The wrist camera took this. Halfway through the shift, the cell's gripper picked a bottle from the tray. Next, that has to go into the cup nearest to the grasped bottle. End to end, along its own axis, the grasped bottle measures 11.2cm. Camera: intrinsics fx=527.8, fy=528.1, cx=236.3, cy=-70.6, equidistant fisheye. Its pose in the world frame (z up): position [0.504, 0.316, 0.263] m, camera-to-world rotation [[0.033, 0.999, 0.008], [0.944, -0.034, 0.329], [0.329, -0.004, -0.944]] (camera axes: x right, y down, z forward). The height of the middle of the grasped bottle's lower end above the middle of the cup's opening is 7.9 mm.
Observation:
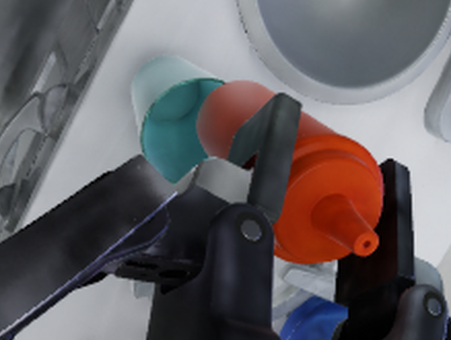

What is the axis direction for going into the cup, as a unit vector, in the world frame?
[0.00, 0.00, -1.00]
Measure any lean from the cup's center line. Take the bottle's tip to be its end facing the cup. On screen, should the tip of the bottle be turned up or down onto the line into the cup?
up
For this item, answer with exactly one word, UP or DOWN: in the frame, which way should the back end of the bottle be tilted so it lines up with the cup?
DOWN
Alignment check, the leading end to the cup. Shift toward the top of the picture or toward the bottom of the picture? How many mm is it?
down, 7 mm
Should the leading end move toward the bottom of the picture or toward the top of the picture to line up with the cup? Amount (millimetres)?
down, 7 mm
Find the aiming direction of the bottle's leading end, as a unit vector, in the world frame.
[0.11, 0.11, -0.99]
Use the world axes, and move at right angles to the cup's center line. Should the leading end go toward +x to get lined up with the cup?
yes
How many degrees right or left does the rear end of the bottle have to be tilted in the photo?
6° right.
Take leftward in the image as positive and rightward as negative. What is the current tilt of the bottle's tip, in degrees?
-6°
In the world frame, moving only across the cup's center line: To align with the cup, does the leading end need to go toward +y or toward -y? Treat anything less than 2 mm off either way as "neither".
-y
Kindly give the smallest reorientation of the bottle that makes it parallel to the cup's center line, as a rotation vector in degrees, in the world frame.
[-6, 7, 0]
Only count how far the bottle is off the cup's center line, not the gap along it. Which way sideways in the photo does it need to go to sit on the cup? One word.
left
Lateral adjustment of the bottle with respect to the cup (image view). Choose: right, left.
Left
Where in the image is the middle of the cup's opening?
(200, 135)
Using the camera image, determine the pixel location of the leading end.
(239, 122)
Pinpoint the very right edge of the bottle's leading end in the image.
(282, 118)
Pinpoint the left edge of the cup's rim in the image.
(143, 140)
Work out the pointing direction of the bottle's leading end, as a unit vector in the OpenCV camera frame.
[-0.22, 0.11, 0.97]
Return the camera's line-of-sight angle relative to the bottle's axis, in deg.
19°
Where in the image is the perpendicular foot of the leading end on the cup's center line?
(206, 142)
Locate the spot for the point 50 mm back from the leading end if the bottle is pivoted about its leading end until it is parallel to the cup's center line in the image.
(294, 174)
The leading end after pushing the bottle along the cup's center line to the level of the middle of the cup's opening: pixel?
(233, 116)
